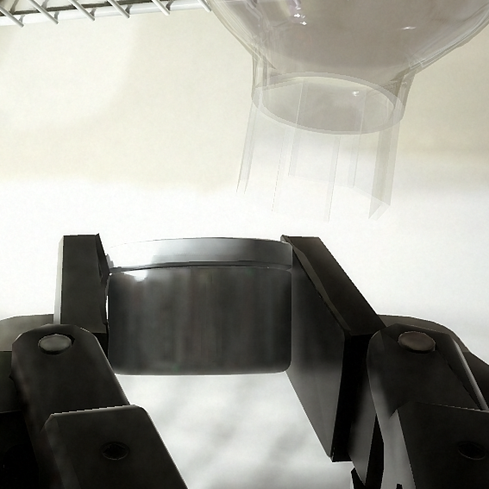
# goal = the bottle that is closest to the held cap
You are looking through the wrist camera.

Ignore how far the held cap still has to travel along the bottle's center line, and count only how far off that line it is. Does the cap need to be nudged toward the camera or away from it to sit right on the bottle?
Away from it
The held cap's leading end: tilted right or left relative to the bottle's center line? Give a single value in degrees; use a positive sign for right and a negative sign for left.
-12
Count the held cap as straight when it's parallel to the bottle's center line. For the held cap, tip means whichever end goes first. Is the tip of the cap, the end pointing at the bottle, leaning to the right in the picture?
No
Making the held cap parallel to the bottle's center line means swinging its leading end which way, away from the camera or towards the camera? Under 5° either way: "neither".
Away
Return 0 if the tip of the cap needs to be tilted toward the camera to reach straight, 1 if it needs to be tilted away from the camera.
1
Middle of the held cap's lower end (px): (197, 248)
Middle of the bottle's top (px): (309, 201)
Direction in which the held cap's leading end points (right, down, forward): [-0.01, -0.98, 0.19]
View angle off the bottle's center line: 73°
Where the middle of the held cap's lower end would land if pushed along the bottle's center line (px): (210, 179)
